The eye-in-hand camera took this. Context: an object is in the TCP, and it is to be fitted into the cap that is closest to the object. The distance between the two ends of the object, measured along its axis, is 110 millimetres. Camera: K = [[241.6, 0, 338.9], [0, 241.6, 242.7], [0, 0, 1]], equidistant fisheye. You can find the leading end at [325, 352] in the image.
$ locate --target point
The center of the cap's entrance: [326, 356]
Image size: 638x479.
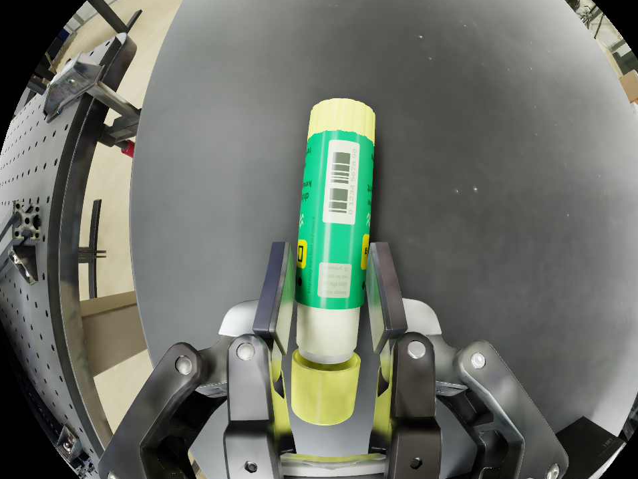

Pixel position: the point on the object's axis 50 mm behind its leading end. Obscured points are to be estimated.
[333, 242]

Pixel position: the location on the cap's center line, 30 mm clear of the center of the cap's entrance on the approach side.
[331, 292]

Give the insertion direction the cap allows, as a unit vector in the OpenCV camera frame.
[-0.08, 1.00, -0.04]

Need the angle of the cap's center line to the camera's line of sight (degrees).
65°

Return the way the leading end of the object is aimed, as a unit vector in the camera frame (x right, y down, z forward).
[-0.07, 1.00, 0.00]

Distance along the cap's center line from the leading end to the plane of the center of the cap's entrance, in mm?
1.3 mm

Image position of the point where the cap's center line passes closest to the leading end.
[326, 354]

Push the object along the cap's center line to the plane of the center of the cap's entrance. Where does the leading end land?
[325, 354]

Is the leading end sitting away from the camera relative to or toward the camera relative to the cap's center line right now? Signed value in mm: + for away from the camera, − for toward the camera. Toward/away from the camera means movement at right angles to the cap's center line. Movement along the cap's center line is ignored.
2.5

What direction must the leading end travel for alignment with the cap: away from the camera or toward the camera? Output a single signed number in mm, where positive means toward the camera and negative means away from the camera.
2.5

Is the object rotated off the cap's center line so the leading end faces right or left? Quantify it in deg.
Right, 1°

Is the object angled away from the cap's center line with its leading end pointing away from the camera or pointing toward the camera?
Away

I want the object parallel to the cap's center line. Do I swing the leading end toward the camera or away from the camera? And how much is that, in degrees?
Toward, 2°
